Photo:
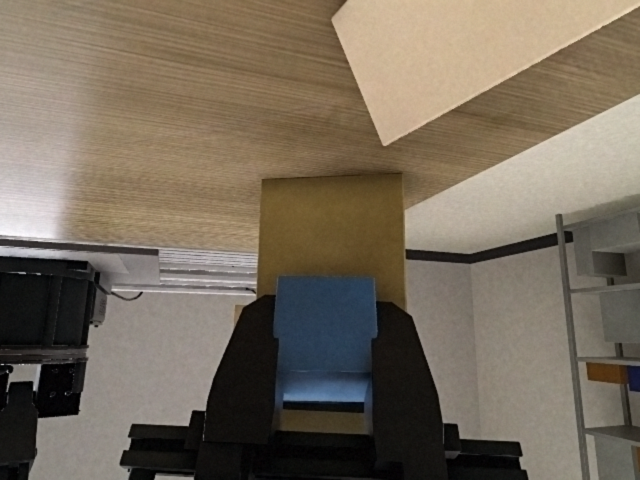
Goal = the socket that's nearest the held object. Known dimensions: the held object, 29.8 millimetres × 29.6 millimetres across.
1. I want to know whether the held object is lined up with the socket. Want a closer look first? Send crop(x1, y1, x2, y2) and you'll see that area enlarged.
crop(230, 250, 410, 430)
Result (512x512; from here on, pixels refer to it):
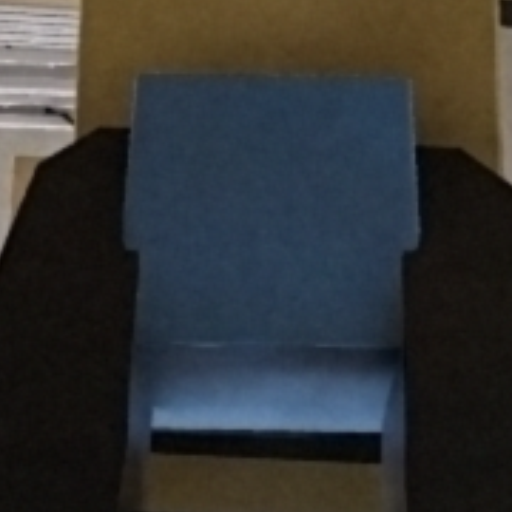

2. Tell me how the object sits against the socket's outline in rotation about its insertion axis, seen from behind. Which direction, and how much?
Counterclockwise, 2 degrees

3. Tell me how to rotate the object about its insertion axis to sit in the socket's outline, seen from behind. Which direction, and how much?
Clockwise, 2 degrees

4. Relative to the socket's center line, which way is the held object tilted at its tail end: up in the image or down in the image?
up

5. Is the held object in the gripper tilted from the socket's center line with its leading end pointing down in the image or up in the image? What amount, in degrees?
down, 23°

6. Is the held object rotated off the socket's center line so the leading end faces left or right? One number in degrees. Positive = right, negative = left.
-9

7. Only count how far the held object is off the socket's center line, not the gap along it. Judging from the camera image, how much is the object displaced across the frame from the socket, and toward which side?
3.7 mm toward the right

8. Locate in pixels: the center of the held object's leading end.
(268, 305)

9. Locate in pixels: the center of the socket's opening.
(252, 298)

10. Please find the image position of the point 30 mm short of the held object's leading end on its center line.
(271, 202)

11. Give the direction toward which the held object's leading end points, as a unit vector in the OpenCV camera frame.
[0.00, 0.57, 0.82]

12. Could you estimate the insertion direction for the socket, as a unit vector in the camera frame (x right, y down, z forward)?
[0.17, 0.20, 0.96]

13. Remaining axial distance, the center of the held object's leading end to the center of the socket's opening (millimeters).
Hard to tell when looking along the axis: about 5 to 23 mm. A side view would help.

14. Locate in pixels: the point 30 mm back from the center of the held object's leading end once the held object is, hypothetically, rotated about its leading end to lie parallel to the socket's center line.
(218, 322)

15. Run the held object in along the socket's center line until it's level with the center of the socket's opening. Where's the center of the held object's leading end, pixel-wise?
(280, 300)
